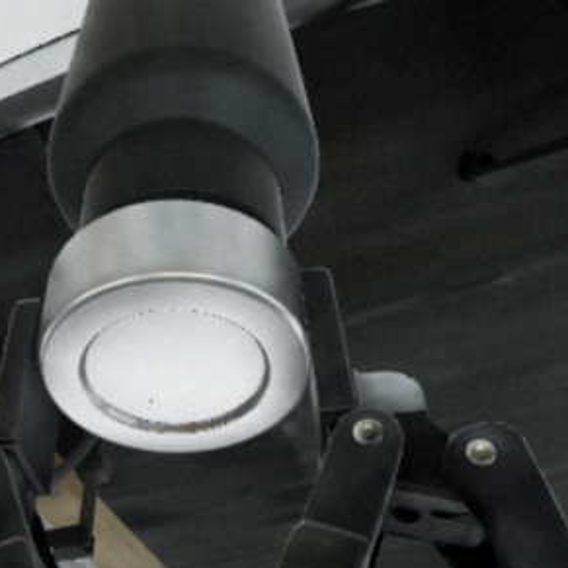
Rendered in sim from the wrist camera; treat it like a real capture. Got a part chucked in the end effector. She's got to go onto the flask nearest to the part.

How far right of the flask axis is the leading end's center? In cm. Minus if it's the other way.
-0.11
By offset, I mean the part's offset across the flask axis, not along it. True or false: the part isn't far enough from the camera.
False
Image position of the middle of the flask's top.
(181,276)
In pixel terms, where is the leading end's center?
(175,300)
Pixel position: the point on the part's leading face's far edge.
(174,382)
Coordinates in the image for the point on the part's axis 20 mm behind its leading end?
(174,370)
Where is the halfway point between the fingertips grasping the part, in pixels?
(176,303)
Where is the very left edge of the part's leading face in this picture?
(48,299)
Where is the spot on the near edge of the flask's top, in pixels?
(183,187)
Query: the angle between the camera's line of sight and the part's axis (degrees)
45°
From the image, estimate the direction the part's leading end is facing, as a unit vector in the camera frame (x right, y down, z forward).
[0.03, -0.74, 0.67]
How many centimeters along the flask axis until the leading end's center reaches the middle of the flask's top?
0.53 cm
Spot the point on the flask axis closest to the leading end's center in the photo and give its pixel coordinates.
(181,293)
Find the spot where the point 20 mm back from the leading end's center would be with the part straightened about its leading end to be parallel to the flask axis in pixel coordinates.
(174,369)
